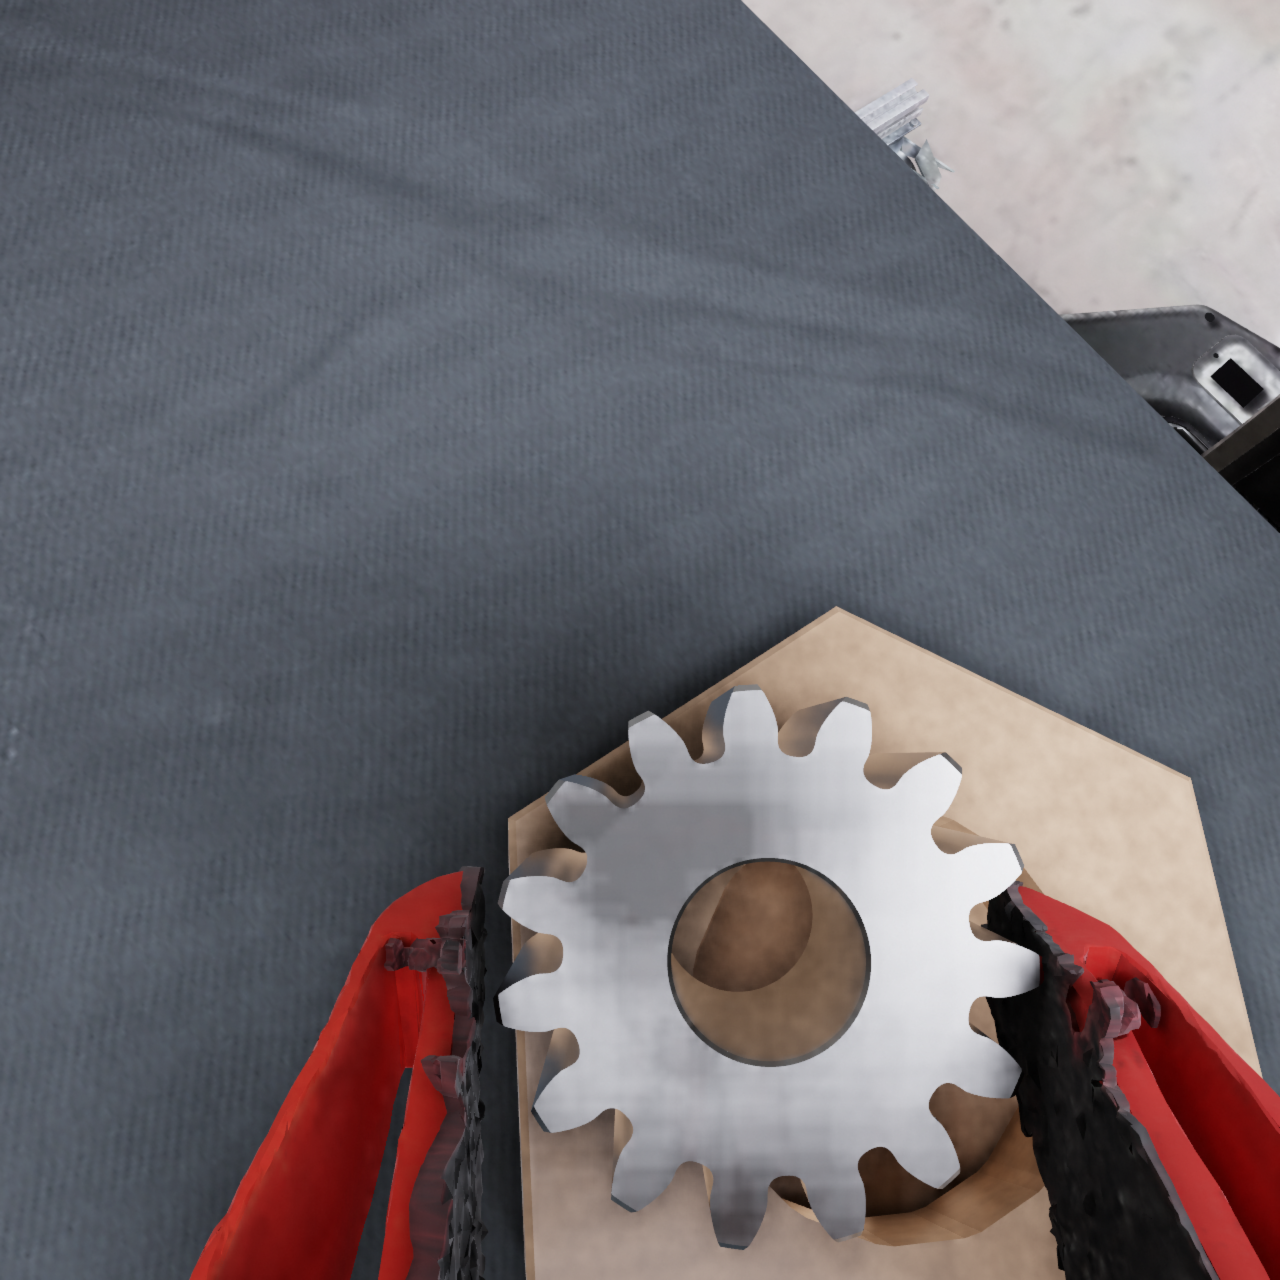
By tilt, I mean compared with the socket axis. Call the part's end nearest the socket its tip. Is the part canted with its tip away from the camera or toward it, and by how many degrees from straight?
Tip away from the camera, 8°
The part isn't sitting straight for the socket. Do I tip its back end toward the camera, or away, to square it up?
Away
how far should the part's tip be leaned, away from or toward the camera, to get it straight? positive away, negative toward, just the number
-8°
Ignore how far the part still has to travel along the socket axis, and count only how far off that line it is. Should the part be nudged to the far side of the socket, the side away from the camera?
Yes
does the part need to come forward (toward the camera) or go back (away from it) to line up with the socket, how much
back, 15.8 mm
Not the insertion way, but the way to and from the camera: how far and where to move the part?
15.8 mm farther from the camera
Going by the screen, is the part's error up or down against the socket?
The error is up on the screen.
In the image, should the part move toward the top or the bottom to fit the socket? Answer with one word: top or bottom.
bottom
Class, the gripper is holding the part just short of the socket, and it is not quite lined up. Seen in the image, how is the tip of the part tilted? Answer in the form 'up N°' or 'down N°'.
up 12°
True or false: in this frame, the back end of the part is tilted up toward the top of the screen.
False
